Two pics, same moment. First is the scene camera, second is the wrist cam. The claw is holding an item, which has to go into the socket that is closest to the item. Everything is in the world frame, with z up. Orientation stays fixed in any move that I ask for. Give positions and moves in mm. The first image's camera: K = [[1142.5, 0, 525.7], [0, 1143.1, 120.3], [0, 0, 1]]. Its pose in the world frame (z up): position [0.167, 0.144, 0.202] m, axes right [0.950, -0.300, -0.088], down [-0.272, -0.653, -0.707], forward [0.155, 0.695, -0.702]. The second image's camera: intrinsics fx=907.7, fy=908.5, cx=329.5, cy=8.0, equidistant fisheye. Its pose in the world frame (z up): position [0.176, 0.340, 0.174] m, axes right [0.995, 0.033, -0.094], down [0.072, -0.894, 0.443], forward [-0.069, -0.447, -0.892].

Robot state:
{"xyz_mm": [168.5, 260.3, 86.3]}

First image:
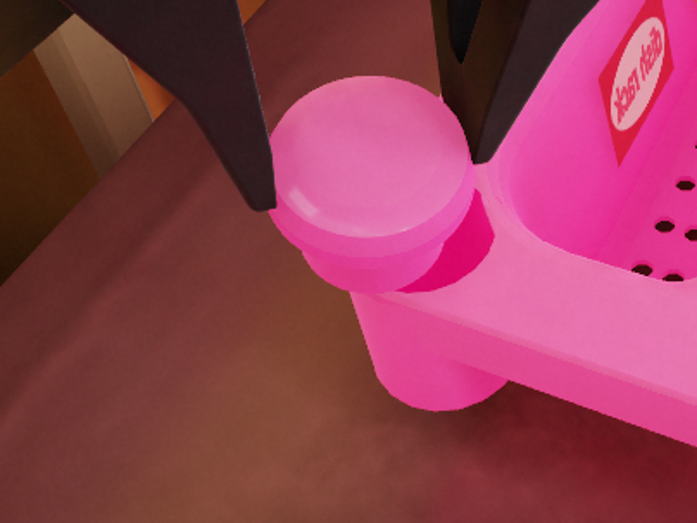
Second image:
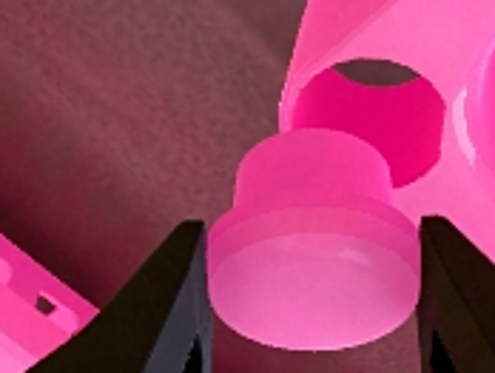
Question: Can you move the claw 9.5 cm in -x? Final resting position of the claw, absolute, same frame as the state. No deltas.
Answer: [73.5, 260.3, 86.3]
